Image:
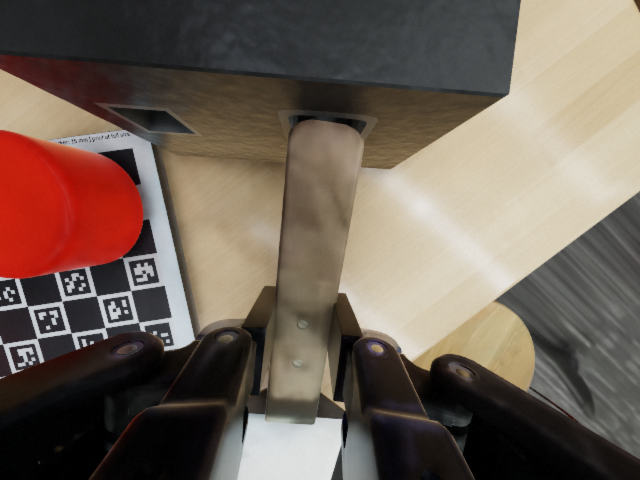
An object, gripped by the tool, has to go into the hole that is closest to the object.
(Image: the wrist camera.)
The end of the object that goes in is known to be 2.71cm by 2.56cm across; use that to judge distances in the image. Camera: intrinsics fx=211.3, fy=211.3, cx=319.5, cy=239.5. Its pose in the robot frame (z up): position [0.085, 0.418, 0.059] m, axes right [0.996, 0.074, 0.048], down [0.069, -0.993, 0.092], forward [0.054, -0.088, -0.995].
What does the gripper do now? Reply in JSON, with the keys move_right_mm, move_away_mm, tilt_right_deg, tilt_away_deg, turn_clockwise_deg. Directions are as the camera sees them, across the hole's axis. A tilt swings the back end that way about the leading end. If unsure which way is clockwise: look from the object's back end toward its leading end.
{"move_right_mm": -0.3, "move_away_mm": 3.8, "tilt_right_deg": 4, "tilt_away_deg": 0, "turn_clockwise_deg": 0}

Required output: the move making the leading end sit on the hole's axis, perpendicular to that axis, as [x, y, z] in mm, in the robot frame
[-0.1, 0.0, -3.8]

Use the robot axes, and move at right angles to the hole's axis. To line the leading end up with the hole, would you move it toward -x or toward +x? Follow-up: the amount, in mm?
-x, 0.1 mm

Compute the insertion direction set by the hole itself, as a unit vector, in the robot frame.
[-0.02, 1.00, 0.00]

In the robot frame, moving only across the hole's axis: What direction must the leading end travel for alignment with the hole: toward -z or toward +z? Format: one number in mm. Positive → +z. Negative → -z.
-3.8
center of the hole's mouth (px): [325, 134]
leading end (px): [326, 134]
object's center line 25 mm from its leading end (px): [318, 200]
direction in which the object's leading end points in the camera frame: [0.12, -0.99, -0.10]
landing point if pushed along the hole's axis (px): [326, 130]
